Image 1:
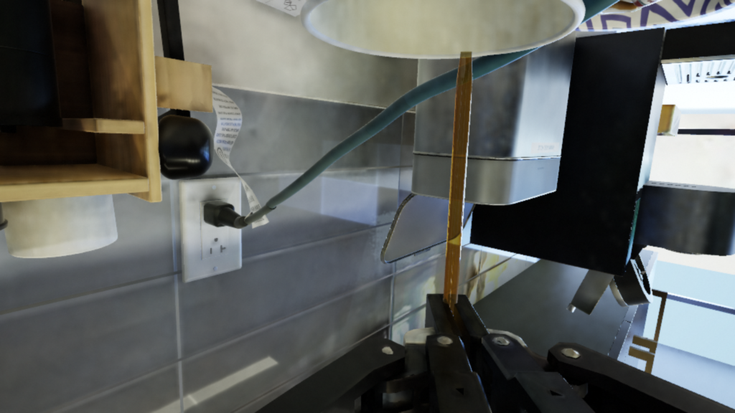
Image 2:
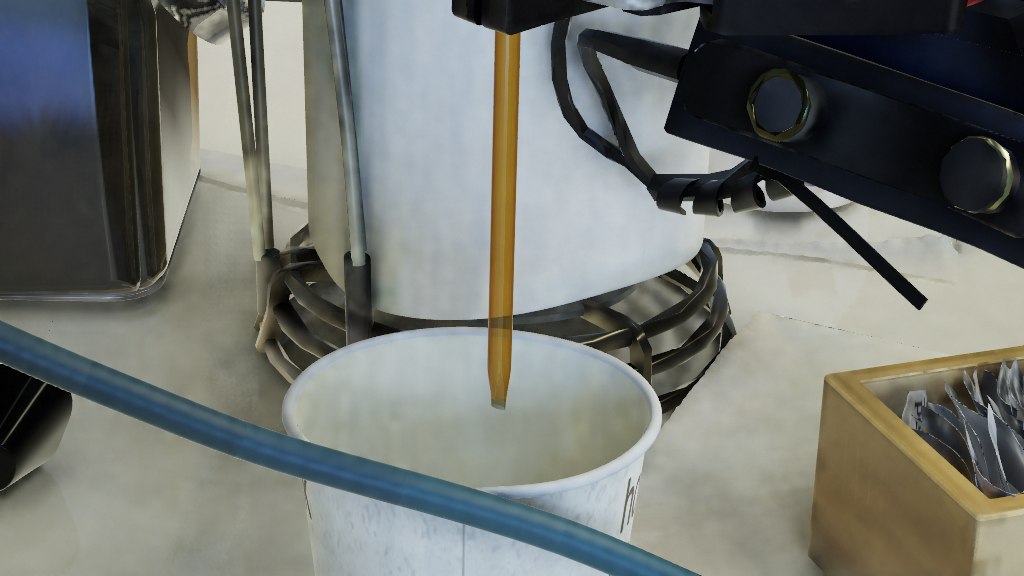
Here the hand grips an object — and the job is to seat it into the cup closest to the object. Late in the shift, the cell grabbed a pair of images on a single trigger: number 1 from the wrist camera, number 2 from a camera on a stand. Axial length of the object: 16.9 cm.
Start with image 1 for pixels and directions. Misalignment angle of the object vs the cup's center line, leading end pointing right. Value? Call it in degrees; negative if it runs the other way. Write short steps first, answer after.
Leading end at (466, 51)
50 mm back along its center line: (457, 192)
If it were straight, that would be at (454, 192)
The difference has a component of 2.6 px right
At about 2.73 px/mm, that's 2.6 / 2.73 = 1.0 mm
Its rear end leans asin(1.0 / 50) = 1° that way, so its leading end points left
=> -1
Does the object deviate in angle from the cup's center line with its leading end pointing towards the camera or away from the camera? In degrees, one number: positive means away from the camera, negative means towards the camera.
-2
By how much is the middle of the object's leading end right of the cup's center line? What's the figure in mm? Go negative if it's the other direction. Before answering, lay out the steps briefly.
Leading end at (466, 51), cup at (433, 31)
Gap along the axis ≈ 5.1 mm
Pushed straight in, it lands at (467, 36)
Its miss has a component of 34.3 px right
Scale that way ≈ 2.97 px/mm
Offset = 34.3 / 2.97 = 11.5 mm
=> 11.5
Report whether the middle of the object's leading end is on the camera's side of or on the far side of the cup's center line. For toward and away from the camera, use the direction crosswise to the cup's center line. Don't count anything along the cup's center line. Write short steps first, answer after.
Image 1: leading end at (466, 51), cup at (433, 31)
Image 2: leading end at (498, 407), cup at (472, 404)
Let g be the gap along the axis, d the offset away from image 1's camera, and s the offset to the right in image 1
s ≈ 11.5 mm
In image 1 it looks 6.4 mm out along the axis: 0.97 g + 0.25 d - 0.01 s = 6.4
In image 2 it looks -0.6 mm out along the axis: 0.9 g - 0.37 d - 0.25 s = -0.6
Solving: g = 5.1 mm, d = 6.3 mm
=> far side
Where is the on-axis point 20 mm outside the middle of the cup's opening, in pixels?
(429, 92)
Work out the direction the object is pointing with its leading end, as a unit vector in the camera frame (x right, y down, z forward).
[0.02, -0.98, -0.20]
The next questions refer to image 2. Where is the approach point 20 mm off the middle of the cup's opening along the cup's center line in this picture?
(473, 326)
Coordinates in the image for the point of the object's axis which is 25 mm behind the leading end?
(500, 309)
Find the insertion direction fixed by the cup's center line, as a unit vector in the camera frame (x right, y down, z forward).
[-0.02, 0.92, 0.40]
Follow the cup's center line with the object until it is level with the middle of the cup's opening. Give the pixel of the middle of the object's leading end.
(497, 427)
